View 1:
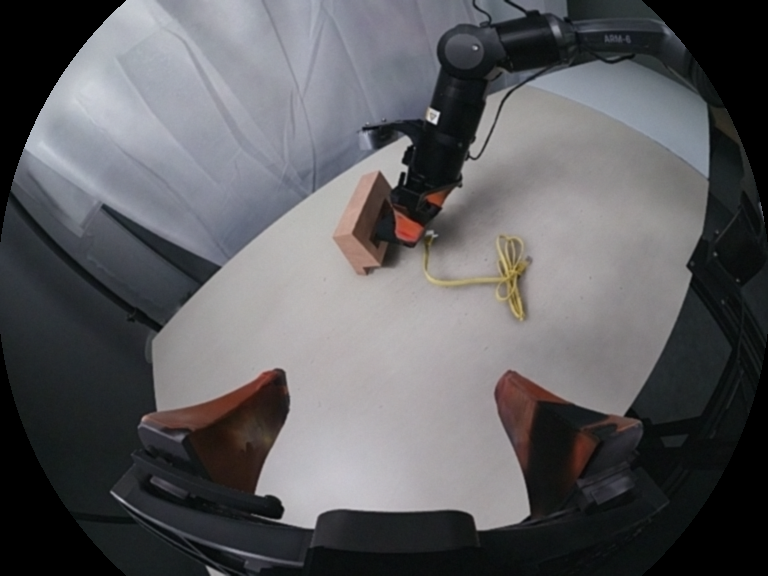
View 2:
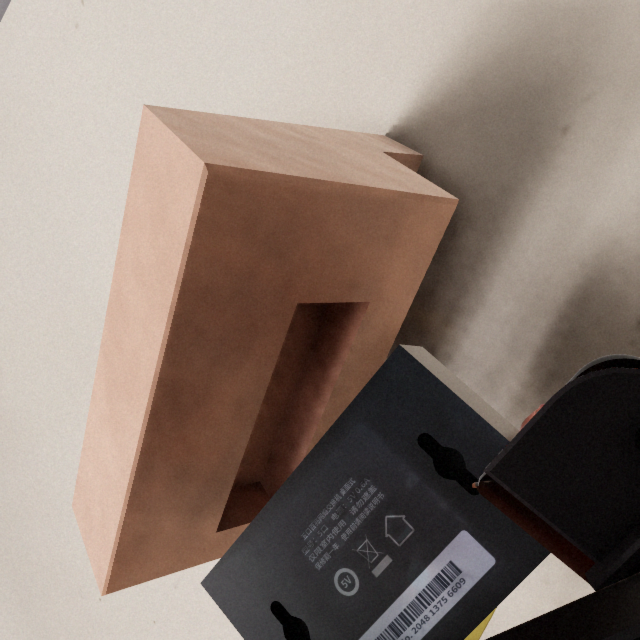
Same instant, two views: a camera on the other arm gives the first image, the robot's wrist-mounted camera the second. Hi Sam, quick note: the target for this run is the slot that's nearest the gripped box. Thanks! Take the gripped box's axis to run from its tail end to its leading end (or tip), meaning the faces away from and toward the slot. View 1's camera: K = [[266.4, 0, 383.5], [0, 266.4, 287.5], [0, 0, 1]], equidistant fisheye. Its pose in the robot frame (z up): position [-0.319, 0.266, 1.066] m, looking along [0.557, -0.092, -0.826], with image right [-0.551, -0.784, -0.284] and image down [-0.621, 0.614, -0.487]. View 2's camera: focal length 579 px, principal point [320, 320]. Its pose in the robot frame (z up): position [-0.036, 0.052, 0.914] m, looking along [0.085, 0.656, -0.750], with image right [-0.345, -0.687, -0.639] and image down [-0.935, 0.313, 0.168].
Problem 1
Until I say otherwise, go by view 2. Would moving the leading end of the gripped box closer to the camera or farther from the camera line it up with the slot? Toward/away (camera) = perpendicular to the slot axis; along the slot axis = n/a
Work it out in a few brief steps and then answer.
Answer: View 2: leading end at [312, 463], slot at [287, 425]
View 1: leading end at [390, 219], slot at [381, 222]
Let g be the gap along the axis, d the offset away from view 2's camera, and s the offset to the right in view 2
s ≈ -0.5 mm
In view 2 it looks 11.9 mm out along the axis: 0.83 g + 0.56 d = 11.9
In view 1 it looks -2.2 mm across the axis (down is positive): 0.99 d + 0.1 s = -2.2
Solving: g = 15.8 mm, d = -2.2 mm
Answer: farther

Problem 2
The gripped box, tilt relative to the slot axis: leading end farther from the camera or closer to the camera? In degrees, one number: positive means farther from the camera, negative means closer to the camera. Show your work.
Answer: If it were straight, the gripped box would be seen about 60° from end-on
It's seen about 79° from end-on
Its tail end leans 79 - 60 = 19° farther from the camera, so its leading end points closer to the camera
Answer: -19

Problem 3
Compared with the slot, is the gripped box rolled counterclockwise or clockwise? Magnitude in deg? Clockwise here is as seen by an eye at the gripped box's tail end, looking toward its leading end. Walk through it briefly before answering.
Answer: Across its leading end, its midline runs from [224, 569] to [411, 345]
Matched to the slot, that would run from [257, 545] to [386, 353]
So it's rolled about 22° clockwise
Answer: 22° clockwise

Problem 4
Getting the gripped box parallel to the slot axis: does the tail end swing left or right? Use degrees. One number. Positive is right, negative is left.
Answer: -8
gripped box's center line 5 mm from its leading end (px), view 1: [393, 219]
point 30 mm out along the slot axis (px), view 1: [399, 218]
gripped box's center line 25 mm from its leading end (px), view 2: [381, 535]
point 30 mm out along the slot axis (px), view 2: [345, 505]
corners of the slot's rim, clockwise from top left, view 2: [297, 303], [370, 301], [280, 514], [215, 532]
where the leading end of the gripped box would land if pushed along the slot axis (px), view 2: [283, 423]
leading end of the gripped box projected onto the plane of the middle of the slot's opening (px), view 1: [381, 220]
